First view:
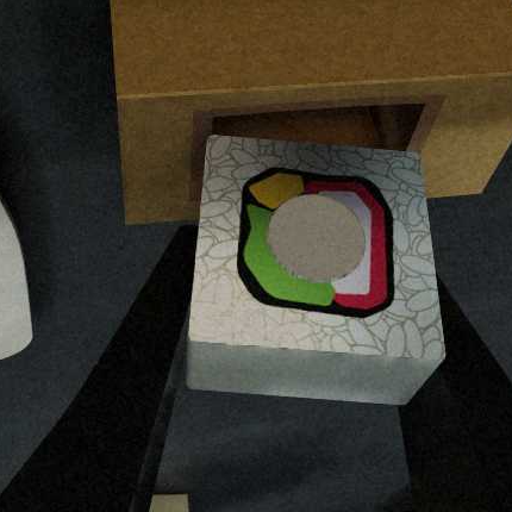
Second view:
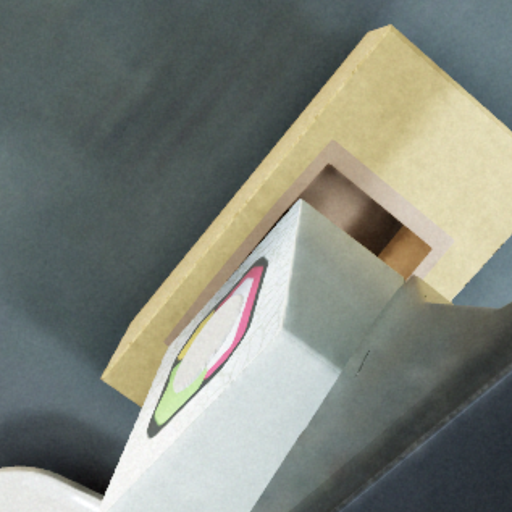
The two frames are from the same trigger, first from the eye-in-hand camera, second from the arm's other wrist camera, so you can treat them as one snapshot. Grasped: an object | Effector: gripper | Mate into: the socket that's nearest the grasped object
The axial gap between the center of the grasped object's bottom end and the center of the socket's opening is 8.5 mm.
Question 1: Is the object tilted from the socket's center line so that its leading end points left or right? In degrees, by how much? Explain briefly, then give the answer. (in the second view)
Leading end at (281, 313)
30 mm back along its center line: (259, 440)
If it were straight, that would be at (283, 403)
The difference has a component of 28.2 px left
At about 7.99 px/mm, that's 28.2 / 7.99 = 3.5 mm
Its tail end leans asin(3.5 / 30) = 7° that way, so its leading end points right
Final answer: 7° right
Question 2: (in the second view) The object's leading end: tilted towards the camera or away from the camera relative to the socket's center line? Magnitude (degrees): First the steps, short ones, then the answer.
If it were straight, the object would be seen about 22° from end-on
It's seen about 32° from end-on
Its tail end leans 32 - 22 = 10° away from the camera, so its leading end points towards the camera
Final answer: 10° towards
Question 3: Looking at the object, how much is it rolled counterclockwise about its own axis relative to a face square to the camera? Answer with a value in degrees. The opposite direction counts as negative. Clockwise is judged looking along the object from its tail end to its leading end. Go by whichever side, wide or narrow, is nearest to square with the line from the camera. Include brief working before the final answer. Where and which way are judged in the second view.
Across its leading end, its midline runs from (230, 276) to (329, 348)
Square to the camera, that would run from (218, 302) to (343, 324)
So it's rolled about 30° clockwise
Final answer: -30
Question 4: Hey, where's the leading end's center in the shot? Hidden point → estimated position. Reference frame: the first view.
(305, 176)
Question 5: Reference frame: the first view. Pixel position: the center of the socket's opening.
(311, 150)
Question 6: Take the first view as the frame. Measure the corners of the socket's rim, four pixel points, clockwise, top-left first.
(213, 115), (426, 101), (393, 179), (206, 195)
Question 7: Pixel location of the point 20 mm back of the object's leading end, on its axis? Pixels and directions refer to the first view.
(306, 274)
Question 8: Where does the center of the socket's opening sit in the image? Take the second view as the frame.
(307, 292)
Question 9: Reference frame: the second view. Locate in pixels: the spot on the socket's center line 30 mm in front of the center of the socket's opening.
(318, 366)
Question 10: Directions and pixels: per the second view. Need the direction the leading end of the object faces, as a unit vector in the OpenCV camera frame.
[0.07, -0.40, 0.91]
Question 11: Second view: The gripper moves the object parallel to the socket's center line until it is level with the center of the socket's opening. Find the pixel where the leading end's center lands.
(280, 296)
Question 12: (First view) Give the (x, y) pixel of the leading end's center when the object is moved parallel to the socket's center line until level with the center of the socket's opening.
(296, 141)
